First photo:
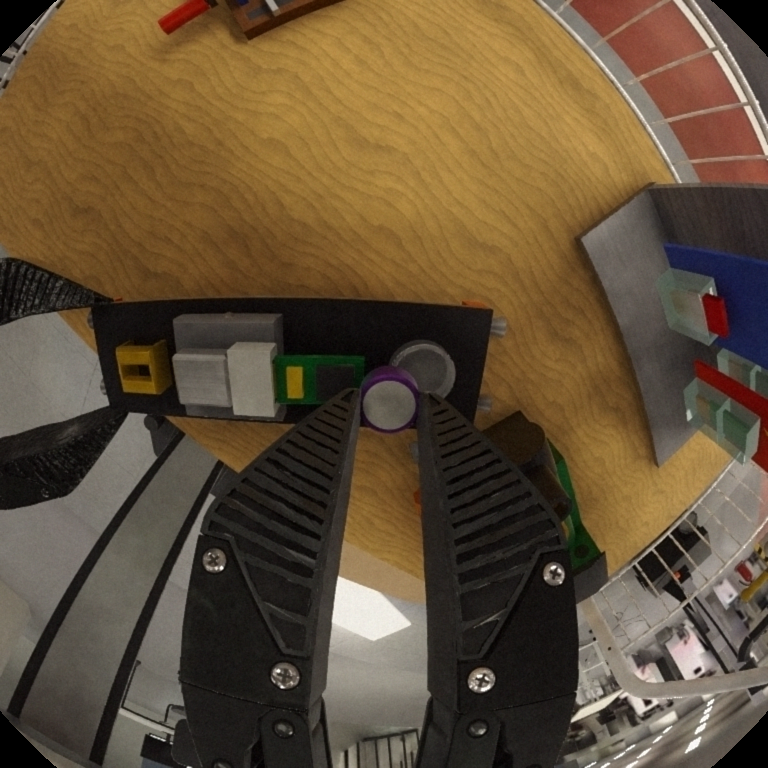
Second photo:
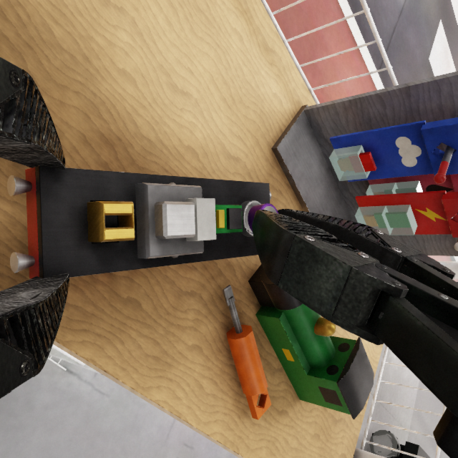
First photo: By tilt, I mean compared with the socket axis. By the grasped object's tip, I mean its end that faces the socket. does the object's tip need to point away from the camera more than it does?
no
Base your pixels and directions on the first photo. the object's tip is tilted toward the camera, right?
no
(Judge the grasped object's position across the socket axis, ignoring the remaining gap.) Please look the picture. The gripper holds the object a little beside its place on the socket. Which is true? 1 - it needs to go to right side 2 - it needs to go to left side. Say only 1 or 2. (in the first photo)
1
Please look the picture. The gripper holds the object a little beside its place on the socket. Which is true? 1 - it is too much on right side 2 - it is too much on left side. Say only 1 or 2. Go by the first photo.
2
